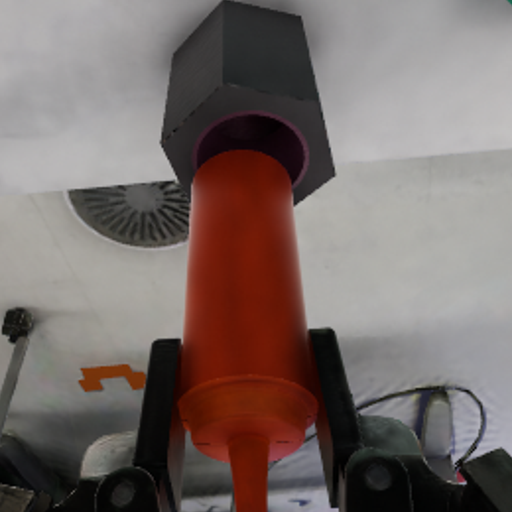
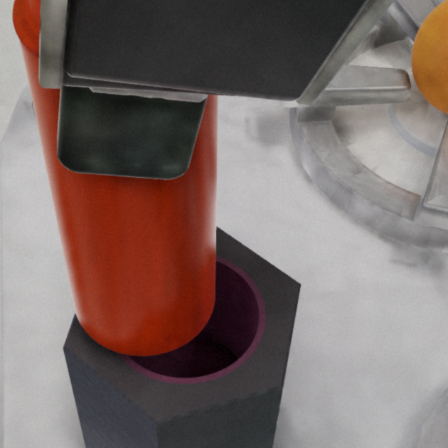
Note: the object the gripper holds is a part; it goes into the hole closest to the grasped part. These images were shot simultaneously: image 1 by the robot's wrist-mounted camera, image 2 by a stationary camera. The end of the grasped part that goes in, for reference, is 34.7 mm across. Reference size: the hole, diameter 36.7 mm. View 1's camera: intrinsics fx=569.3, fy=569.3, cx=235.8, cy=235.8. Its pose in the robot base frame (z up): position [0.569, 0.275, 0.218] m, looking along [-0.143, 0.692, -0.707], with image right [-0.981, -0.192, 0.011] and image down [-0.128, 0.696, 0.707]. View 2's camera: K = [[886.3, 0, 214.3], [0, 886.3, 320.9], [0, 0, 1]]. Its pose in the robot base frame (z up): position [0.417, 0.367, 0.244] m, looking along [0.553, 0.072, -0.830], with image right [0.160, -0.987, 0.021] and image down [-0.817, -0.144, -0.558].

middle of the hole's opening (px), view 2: (185, 313)
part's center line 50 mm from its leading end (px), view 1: (244, 302)
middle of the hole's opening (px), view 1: (250, 161)
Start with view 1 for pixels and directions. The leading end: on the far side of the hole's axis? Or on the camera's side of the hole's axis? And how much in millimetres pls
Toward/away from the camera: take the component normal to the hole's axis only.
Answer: far side, 9.8 mm
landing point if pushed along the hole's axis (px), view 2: (145, 304)
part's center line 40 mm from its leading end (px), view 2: (134, 187)
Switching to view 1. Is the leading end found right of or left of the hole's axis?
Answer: left
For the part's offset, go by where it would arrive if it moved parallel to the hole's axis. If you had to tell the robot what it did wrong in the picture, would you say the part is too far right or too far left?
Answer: I'd say it's too far left.
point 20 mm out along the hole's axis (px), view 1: (252, 199)
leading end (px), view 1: (241, 188)
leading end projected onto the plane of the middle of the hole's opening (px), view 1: (241, 183)
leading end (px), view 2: (145, 297)
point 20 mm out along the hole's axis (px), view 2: (184, 264)
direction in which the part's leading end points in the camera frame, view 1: [-0.01, -0.71, 0.70]
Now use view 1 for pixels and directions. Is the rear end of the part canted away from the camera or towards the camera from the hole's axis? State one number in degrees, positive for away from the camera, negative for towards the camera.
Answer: 1
